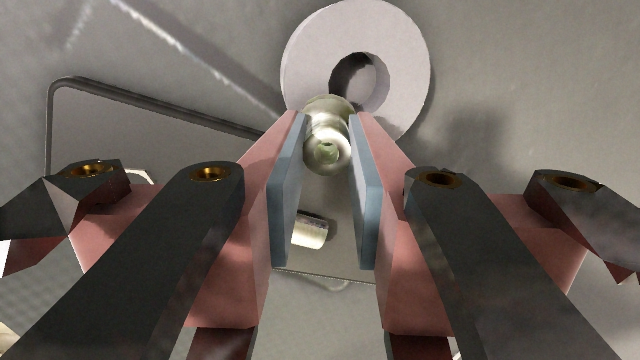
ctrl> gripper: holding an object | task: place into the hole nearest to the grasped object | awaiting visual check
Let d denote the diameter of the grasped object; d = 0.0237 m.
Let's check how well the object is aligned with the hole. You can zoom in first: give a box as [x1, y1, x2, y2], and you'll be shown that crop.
[220, 0, 470, 250]
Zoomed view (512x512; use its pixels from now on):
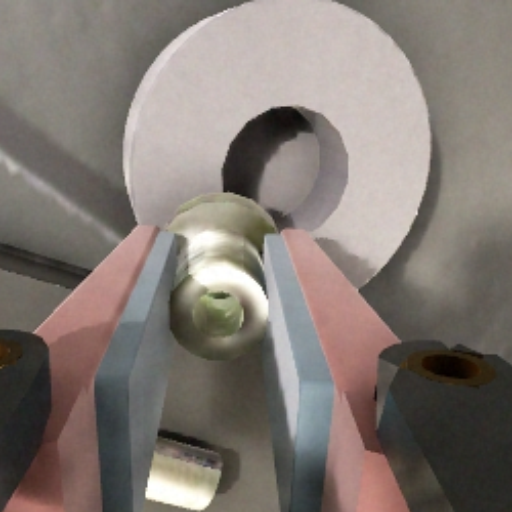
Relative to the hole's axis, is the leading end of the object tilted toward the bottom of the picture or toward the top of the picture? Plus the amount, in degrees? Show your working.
Leading end at [220, 254]
20 mm back along its center line: [219, 295]
If it were straight, that would be at [243, 288]
The difference has a component of 7.3 px toward the bottom of the picture
At about 5.77 px/mm, that's 7.3 / 5.77 = 1.3 mm
Its tail end leans asin(1.3 / 20) = 4° that way, so its leading end points toward the top of the picture
=> 4° up
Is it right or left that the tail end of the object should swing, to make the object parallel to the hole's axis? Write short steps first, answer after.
Leading end at [220, 254]
20 mm back along its center line: [219, 295]
If it were straight, that would be at [243, 288]
The difference has a component of 23.5 px left
At about 5.95 px/mm, that's 23.5 / 5.95 = 3.9 mm
Its tail end leans asin(3.9 / 20) = 11° that way, so its leading end points right
=> Right
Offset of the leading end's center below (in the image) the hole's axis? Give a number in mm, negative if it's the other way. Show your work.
Leading end at [220, 254], hole at [286, 176]
Gap along the axis ≈ 2.8 mm
Pushed straight in, it lands at [217, 250]
Its miss has a component of 71.6 px toward the bottom of the picture
Scale that way ≈ 5.2 px/mm
Offset = 71.6 / 5.2 = 13.8 mm
=> +13.8
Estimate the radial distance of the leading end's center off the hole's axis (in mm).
19.0
